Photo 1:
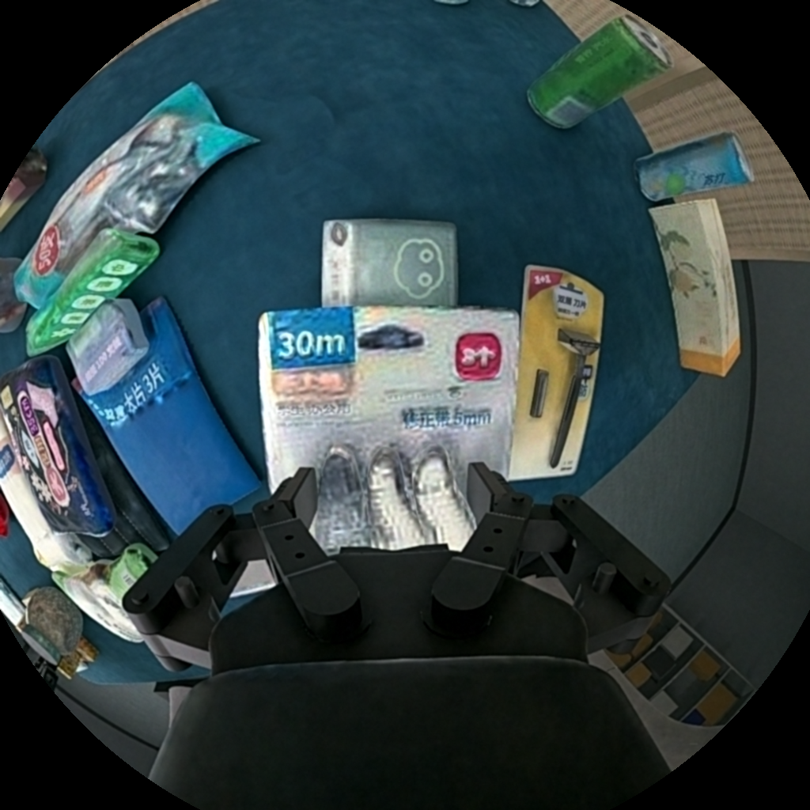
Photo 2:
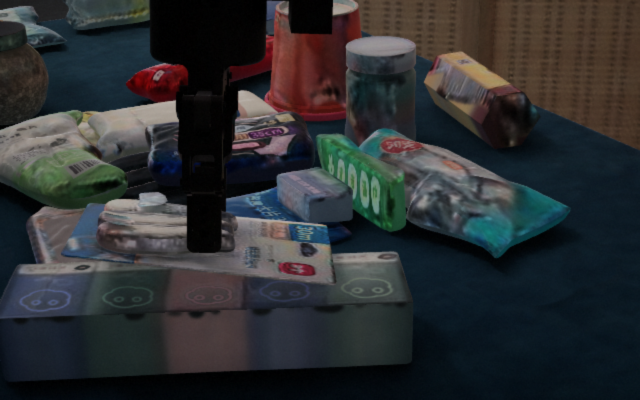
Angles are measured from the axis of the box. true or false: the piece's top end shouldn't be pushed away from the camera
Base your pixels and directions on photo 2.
true
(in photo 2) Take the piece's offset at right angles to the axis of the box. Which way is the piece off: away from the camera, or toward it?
away
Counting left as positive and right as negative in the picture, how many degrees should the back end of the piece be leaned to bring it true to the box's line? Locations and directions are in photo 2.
9°
